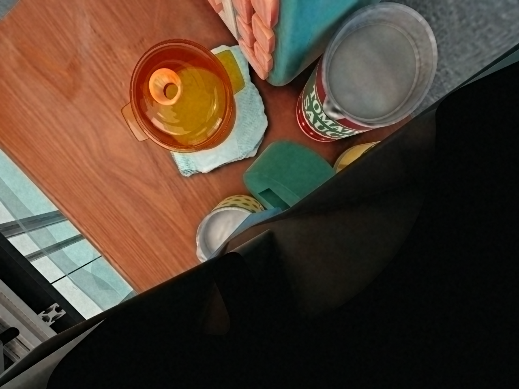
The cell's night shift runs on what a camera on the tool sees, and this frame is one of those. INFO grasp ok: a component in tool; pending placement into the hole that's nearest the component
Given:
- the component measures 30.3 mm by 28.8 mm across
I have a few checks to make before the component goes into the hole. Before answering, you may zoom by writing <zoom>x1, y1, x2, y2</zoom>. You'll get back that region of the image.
<zoom>230, 110, 400, 280</zoom>
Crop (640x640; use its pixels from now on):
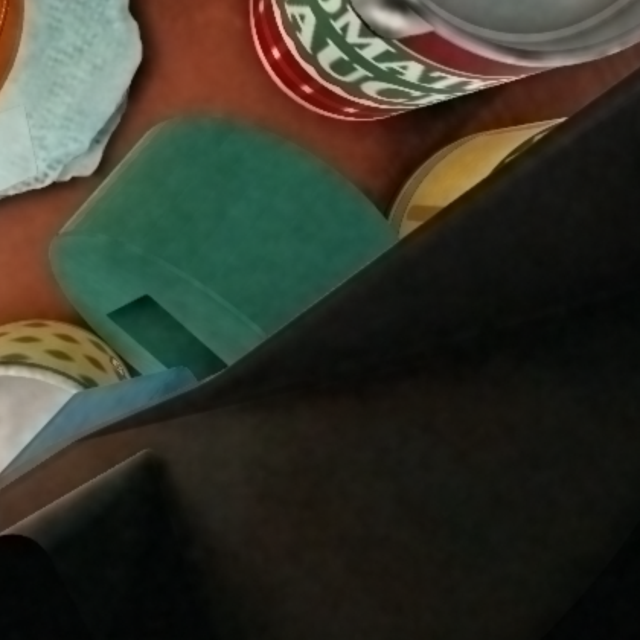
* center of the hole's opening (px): (178, 352)
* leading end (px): (176, 444)
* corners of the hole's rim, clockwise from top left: (105, 314), (147, 293), (265, 398), (202, 399)
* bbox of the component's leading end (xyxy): [78, 360, 291, 509]
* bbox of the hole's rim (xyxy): [105, 293, 265, 399]
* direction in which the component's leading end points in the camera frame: [0.57, -0.57, 0.60]
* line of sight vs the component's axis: 58°
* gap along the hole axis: 1.99 cm
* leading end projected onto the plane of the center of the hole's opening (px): (240, 354)
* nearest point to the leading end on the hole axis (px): (122, 426)
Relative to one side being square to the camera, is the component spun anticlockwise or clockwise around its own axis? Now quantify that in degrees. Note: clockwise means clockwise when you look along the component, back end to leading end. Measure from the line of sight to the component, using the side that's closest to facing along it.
clockwise, 29°
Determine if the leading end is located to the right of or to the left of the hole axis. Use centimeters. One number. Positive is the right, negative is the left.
+0.99
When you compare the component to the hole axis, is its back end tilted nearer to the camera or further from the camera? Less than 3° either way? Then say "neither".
nearer
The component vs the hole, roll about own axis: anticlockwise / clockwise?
clockwise
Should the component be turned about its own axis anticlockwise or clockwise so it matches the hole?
anticlockwise
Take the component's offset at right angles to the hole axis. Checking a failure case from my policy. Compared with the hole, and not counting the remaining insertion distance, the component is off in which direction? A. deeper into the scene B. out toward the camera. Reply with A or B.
B
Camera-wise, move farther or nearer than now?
Farther
